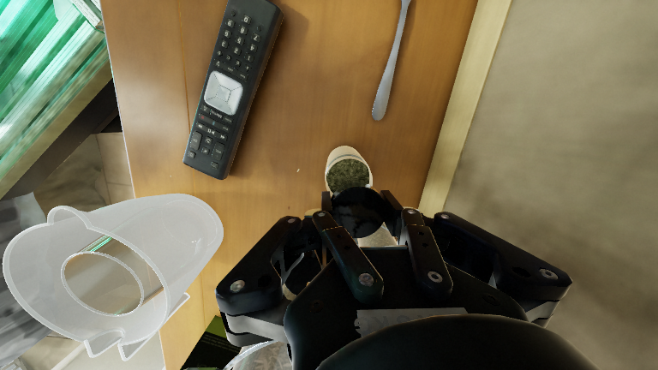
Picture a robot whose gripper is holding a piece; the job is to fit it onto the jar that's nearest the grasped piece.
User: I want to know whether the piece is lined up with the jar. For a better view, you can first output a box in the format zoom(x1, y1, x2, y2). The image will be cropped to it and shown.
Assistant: zoom(260, 150, 410, 300)
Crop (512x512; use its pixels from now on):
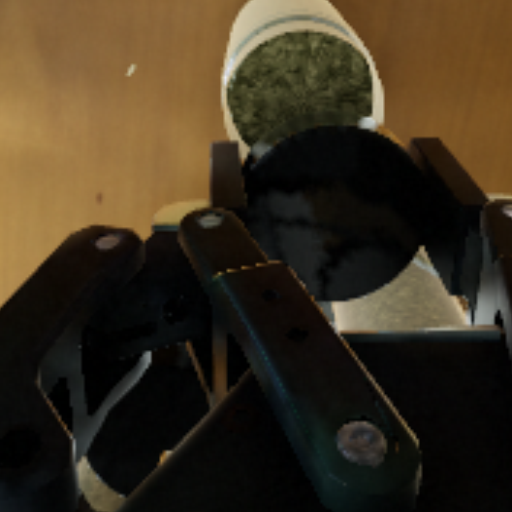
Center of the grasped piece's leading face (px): (325, 196)
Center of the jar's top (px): (301, 101)
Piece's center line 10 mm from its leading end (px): (332, 214)
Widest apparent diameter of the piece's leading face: 183 px
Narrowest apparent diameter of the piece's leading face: 166 px
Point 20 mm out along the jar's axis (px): (307, 125)
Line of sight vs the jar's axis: 16 degrees

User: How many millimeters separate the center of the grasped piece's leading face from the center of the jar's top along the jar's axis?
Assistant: Can't tell exactly at this size: roughly 8 to 26 mm. A closer look would help.
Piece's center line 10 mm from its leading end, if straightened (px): (329, 213)
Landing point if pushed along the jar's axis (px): (321, 178)

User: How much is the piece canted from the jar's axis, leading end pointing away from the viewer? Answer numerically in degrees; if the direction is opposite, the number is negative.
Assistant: -1

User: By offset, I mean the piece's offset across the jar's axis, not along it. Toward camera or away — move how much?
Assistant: 21.6 mm toward the camera.

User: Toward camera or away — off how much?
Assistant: 21.6 mm away from the camera.
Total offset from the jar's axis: 21.6 mm
